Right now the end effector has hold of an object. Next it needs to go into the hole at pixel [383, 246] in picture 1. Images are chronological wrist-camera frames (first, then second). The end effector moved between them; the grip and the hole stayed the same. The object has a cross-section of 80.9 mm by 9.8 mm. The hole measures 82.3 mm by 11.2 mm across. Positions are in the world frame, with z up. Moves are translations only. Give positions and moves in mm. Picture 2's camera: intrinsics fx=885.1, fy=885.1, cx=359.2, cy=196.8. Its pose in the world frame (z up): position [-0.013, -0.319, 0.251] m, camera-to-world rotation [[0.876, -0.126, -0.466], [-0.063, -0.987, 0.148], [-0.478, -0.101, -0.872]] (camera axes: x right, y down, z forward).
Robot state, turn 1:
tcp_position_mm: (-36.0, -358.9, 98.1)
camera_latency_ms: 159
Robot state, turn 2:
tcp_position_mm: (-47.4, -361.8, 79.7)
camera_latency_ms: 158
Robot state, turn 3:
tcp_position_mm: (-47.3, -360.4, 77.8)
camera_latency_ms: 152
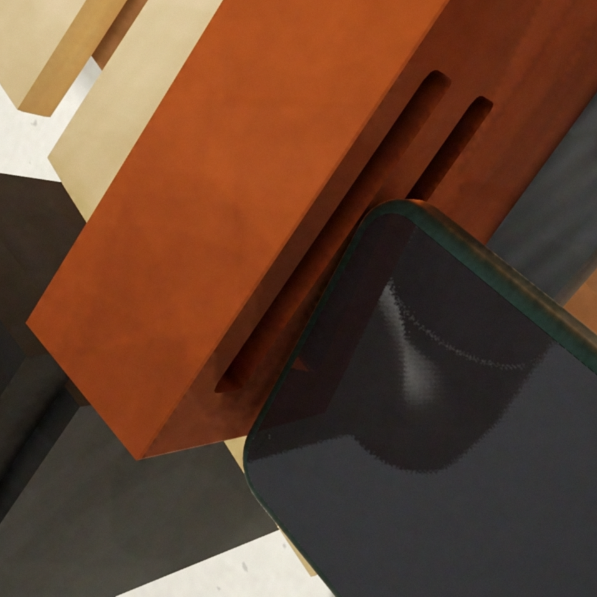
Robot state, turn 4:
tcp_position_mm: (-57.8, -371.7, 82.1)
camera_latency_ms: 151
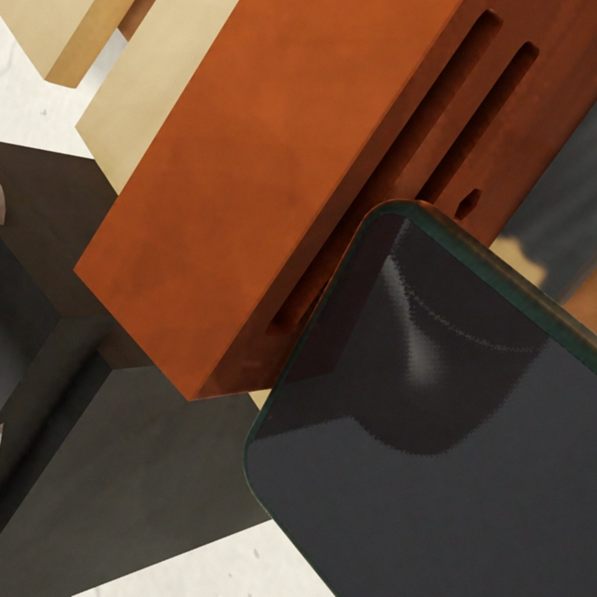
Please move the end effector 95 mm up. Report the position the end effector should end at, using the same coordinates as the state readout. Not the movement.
(-57.8, -371.7, 177.1)

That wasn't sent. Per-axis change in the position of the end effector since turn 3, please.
(-10.5, -11.3, 4.3)

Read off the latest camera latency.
151 ms
